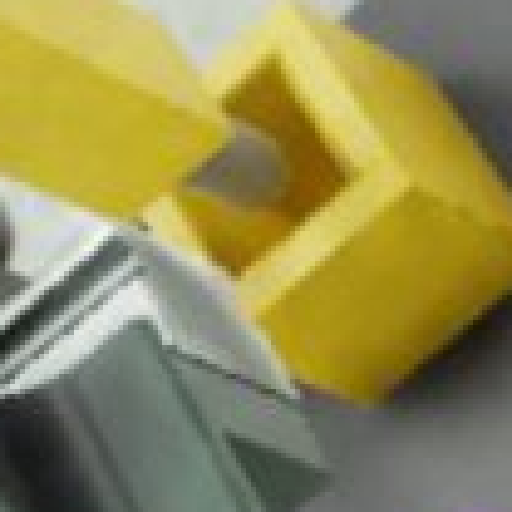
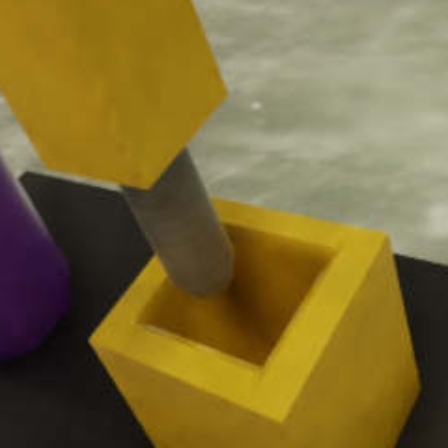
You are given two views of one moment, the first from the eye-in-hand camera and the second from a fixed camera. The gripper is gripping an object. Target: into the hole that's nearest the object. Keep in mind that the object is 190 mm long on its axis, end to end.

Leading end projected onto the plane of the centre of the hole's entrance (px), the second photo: [212, 287]
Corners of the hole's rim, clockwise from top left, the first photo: [154, 160], [274, 54], [354, 179], [229, 286]
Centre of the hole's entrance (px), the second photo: [233, 287]
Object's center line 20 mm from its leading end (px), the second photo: [144, 149]

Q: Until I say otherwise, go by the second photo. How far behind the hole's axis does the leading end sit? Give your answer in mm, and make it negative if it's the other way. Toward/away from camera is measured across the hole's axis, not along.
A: 1.2
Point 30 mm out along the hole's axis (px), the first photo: [81, 88]

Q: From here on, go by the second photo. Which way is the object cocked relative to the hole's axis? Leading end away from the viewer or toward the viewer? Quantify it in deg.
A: Toward, 1 deg
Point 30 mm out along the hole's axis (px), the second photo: [145, 71]
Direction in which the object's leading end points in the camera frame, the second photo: [0.40, 0.74, 0.54]
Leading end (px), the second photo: [209, 280]

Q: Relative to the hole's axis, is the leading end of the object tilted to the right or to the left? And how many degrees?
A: Right, 2 deg

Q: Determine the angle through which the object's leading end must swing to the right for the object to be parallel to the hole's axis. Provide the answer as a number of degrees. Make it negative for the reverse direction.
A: -2
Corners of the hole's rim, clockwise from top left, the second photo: [211, 222], [333, 251], [262, 369], [137, 321]
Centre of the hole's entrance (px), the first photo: [252, 169]
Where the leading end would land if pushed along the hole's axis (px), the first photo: [270, 181]

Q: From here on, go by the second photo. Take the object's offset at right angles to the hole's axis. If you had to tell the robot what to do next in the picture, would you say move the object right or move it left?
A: I'd say move it right.

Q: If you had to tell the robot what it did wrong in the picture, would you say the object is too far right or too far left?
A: I'd say it's too far left.
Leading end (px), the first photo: [263, 178]
